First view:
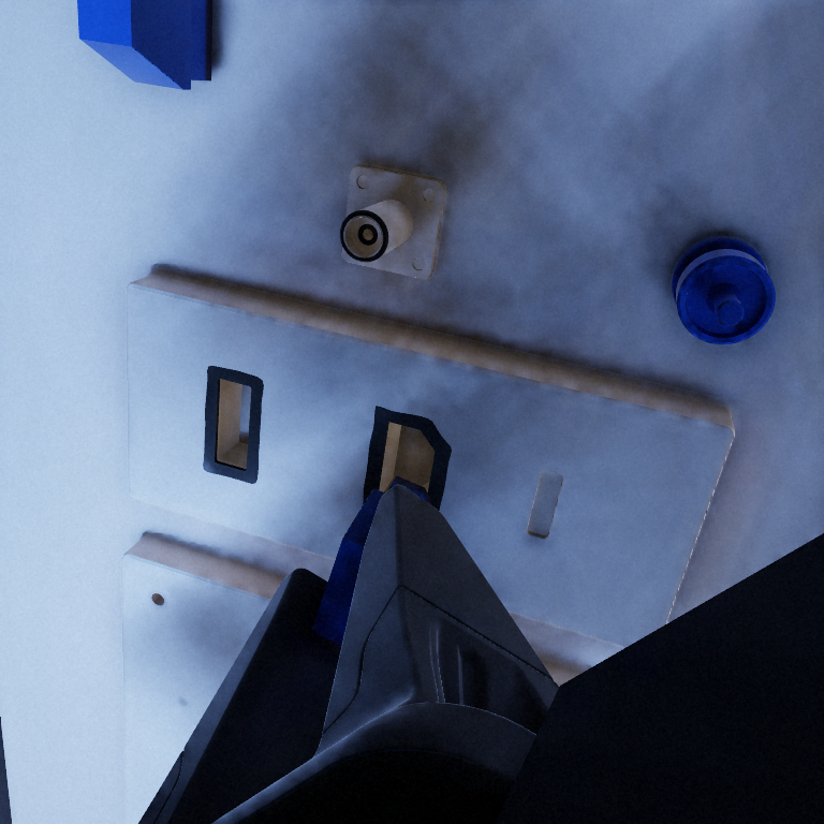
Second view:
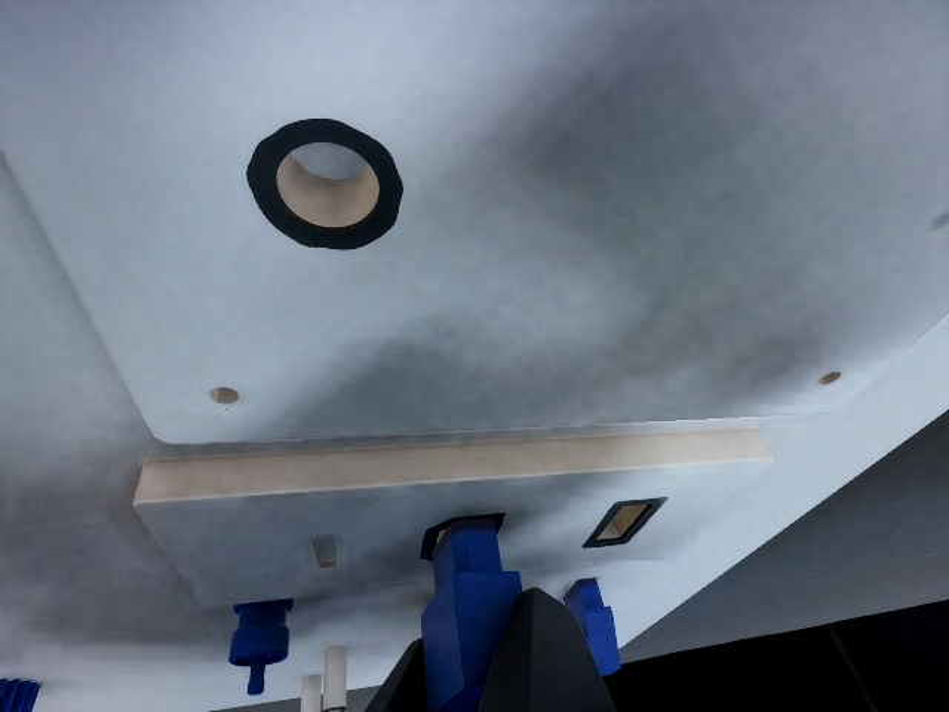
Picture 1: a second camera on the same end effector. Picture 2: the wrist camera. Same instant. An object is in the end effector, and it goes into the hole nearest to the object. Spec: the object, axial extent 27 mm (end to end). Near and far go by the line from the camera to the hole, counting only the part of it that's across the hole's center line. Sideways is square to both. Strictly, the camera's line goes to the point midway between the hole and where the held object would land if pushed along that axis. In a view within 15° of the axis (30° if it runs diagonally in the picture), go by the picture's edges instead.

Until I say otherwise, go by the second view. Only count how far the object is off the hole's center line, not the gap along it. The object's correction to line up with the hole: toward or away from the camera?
Away
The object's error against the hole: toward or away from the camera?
Toward
